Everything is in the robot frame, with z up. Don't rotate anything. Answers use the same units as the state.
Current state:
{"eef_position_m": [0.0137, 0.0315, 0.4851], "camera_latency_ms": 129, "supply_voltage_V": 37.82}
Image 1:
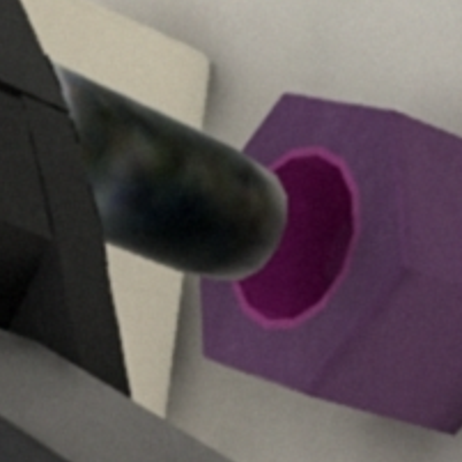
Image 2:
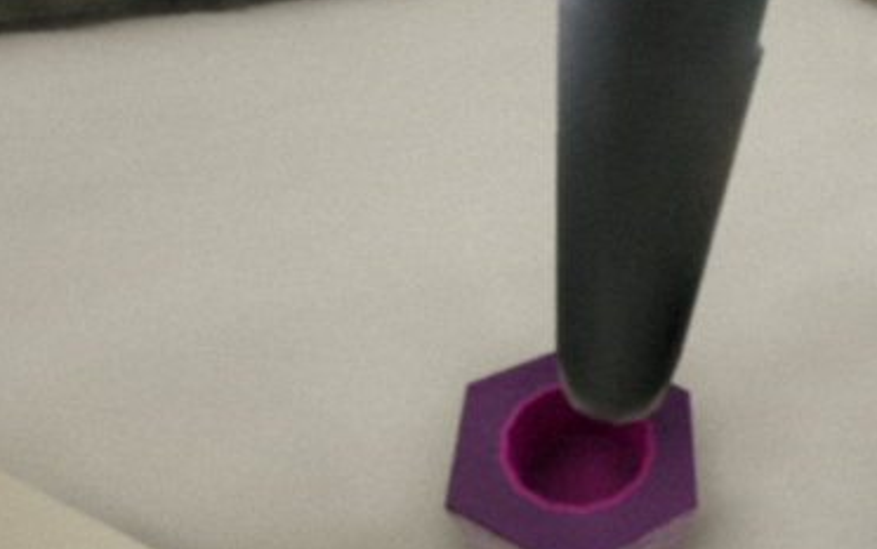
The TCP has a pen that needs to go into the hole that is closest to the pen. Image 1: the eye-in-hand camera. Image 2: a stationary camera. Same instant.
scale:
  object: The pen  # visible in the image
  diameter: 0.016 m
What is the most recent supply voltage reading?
37.82 V
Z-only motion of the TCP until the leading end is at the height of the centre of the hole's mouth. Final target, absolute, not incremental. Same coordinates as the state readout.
[0.0137, 0.0315, 0.4731]
